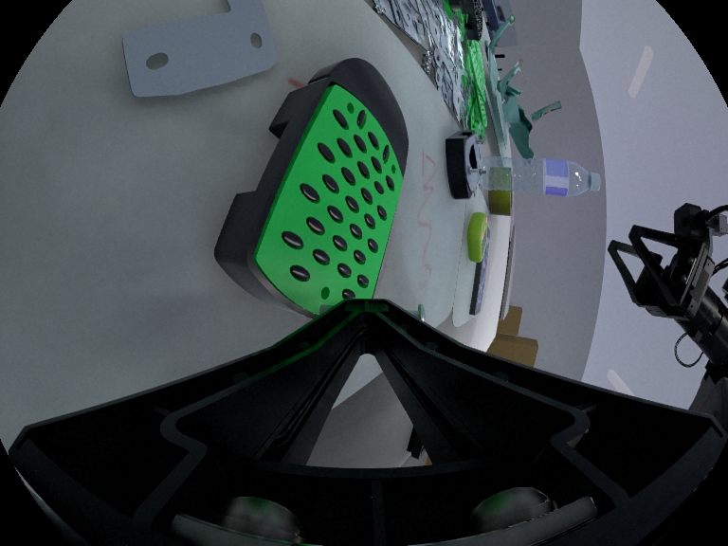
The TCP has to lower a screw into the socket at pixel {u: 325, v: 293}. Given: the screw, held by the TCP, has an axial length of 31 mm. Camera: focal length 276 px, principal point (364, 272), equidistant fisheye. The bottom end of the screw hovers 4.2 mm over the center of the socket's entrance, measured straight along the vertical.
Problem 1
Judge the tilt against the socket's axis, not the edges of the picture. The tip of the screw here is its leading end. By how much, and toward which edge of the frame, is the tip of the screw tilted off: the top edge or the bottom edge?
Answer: 9° toward the bottom edge
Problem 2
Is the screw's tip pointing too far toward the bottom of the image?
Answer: Yes
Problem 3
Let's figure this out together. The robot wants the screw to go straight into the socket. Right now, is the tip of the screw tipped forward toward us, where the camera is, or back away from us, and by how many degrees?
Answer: Forward toward us, 23 degrees.
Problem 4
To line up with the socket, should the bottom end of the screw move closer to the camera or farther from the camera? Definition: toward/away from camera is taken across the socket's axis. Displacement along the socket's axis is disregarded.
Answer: farther
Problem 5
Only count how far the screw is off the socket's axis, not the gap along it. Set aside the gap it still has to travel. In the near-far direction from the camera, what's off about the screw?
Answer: It's too near the camera.
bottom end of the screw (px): (321, 310)
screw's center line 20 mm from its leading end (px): (387, 315)
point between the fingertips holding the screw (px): (370, 313)
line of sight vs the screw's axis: 74°
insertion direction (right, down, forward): [-0.84, -0.13, 0.53]
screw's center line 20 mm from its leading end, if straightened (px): (378, 325)
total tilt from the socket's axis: 25°
